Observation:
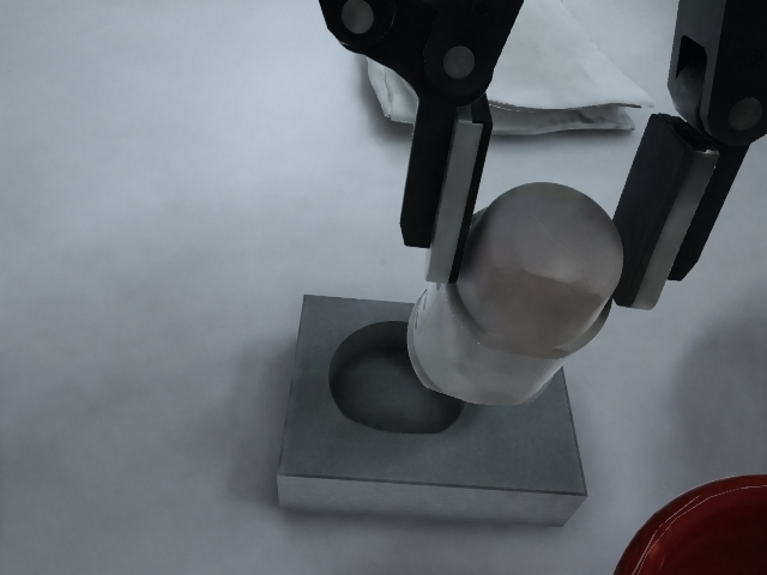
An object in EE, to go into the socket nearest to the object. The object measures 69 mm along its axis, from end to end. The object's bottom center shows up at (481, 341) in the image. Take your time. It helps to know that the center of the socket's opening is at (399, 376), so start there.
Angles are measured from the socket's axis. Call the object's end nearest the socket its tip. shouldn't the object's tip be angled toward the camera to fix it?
yes
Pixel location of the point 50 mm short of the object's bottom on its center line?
(531, 279)
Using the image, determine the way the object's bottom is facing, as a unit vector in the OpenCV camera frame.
[-0.08, 0.36, 0.93]
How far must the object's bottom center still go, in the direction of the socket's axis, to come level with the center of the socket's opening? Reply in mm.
23 mm
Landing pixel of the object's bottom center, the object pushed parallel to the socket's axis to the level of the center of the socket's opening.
(466, 382)
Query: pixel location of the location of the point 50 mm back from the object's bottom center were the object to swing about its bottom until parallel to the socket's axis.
(525, 216)
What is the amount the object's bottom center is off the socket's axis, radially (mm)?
22 mm
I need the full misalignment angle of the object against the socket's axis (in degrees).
20°
